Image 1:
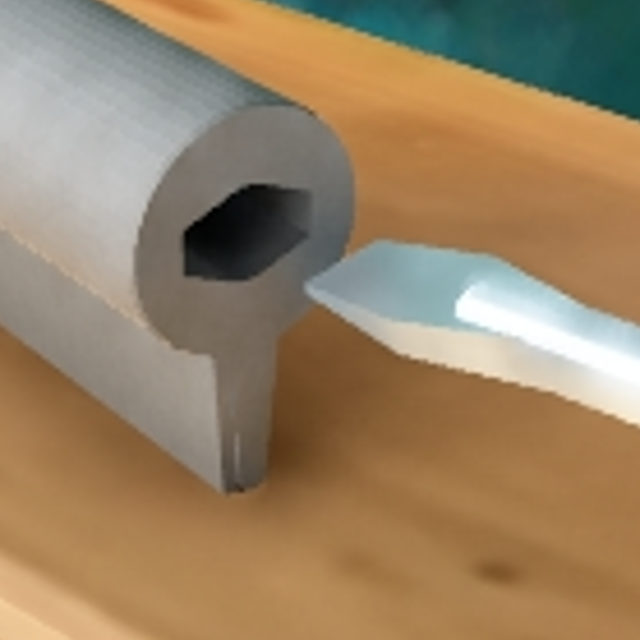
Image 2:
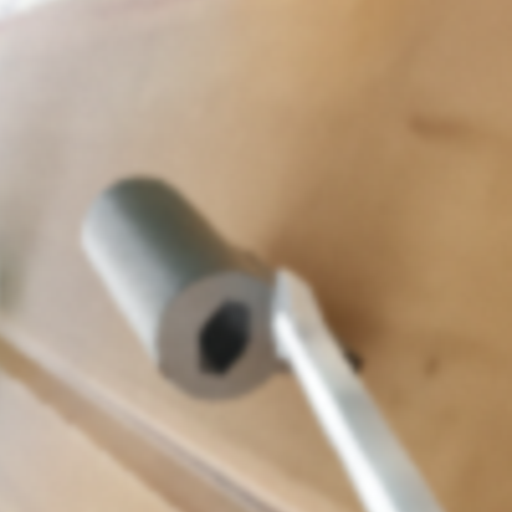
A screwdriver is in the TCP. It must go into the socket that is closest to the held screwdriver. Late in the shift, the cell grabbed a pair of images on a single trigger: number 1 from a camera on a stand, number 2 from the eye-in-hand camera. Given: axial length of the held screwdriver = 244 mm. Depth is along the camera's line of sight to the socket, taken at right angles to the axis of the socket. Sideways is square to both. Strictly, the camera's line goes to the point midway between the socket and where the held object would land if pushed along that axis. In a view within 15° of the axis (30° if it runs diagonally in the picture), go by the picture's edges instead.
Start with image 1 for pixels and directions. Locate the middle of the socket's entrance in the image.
(247, 233)

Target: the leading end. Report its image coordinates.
(342, 267)

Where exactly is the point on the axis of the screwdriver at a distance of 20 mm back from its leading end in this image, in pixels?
(524, 333)

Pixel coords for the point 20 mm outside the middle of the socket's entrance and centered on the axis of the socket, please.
(426, 342)

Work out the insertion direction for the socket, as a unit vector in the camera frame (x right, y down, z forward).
[-0.47, -0.36, 0.81]

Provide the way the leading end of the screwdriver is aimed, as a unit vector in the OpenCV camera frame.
[-0.44, -0.22, 0.87]

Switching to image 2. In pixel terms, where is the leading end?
(278, 293)

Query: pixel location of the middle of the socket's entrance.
(224, 338)

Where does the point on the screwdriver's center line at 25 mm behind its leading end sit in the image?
(309, 348)

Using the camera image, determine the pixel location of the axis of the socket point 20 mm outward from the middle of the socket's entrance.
(266, 391)

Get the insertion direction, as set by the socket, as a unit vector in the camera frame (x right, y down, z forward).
[-0.19, -0.09, 0.98]

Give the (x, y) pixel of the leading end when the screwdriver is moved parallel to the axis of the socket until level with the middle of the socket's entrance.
(277, 293)

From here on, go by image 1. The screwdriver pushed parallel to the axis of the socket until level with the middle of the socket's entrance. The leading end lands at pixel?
(340, 265)

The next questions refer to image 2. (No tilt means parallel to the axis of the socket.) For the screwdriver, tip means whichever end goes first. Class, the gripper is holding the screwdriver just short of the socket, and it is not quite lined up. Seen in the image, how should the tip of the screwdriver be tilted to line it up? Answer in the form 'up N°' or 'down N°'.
up 3°

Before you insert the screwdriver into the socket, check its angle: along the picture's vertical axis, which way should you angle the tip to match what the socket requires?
Up

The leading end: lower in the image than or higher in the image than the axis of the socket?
Higher

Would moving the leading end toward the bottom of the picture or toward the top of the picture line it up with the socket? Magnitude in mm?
6 mm down

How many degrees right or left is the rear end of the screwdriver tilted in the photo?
9° left.
